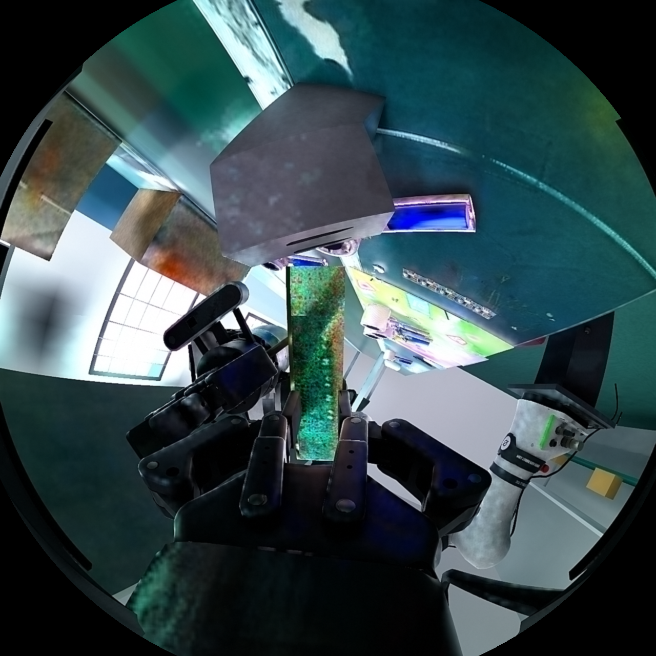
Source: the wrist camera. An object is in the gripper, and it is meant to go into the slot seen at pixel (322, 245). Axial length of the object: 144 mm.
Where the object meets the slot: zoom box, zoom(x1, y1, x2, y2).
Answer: zoom(180, 190, 490, 500)
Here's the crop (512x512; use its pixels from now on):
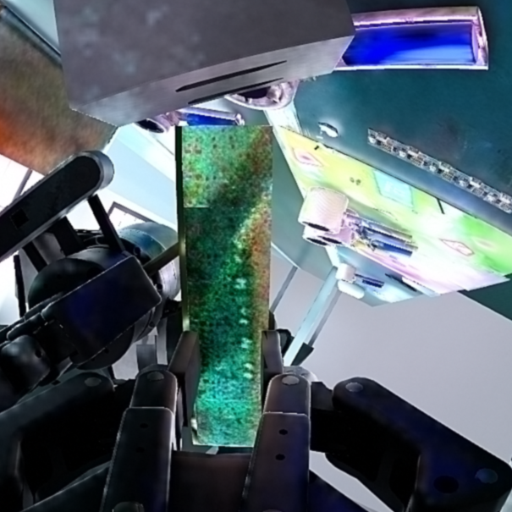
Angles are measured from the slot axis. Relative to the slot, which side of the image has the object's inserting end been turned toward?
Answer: Right
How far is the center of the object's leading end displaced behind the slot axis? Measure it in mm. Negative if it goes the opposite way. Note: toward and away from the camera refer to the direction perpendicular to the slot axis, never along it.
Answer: -2.6
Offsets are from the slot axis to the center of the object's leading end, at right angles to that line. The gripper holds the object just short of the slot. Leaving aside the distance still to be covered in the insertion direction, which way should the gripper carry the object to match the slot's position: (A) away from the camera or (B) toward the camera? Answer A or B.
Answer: A
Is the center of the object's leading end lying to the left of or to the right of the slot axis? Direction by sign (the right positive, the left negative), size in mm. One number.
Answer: -6.8
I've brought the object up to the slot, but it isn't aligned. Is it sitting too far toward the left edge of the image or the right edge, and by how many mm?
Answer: The left edge, 6.8 mm
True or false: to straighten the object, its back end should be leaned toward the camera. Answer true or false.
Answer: true
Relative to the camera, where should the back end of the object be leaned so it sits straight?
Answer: Toward the camera
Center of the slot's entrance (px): [234, 90]
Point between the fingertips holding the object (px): [230, 352]
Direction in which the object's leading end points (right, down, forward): [0.00, -0.96, -0.28]
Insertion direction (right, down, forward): [-0.24, -0.97, -0.09]
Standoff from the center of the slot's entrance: 11.4 mm
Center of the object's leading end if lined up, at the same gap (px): [242, 121]
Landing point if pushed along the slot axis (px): [215, 93]
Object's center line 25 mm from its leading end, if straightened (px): [240, 196]
